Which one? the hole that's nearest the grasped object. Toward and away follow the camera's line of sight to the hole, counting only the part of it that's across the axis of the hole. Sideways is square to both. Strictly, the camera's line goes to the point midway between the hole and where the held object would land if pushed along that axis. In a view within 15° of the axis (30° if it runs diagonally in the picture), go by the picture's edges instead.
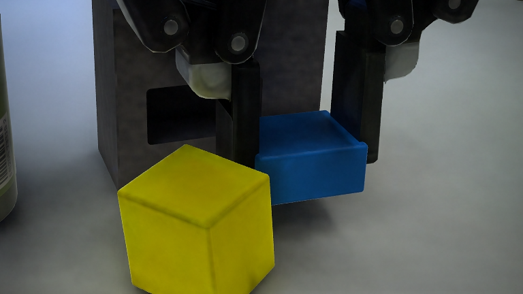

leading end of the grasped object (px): [276, 137]
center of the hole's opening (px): [205, 110]
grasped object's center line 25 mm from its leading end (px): [308, 170]
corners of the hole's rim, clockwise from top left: [146, 89], [263, 76], [260, 130], [147, 145]
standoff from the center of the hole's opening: 11.5 mm
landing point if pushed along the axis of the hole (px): [263, 121]
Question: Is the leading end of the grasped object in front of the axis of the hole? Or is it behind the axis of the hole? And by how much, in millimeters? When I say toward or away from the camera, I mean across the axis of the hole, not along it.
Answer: behind, 16.9 mm
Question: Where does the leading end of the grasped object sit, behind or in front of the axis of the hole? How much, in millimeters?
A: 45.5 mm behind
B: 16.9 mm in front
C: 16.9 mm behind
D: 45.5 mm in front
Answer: C
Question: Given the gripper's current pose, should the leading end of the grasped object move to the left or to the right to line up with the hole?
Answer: left
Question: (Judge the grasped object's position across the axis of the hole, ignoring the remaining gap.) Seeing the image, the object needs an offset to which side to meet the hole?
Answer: The left
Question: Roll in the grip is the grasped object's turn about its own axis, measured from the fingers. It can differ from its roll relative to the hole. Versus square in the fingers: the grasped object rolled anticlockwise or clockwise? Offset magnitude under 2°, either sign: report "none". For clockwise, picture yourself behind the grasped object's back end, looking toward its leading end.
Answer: none
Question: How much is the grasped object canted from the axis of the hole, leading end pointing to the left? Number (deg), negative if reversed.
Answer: 2.4
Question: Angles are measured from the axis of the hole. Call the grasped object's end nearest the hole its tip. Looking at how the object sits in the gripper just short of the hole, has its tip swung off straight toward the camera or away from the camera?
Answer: Its tip has swung 3.0° away from the camera.
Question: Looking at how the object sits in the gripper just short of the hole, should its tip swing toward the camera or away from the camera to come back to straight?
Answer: Its tip should swing 3.0° toward the camera.
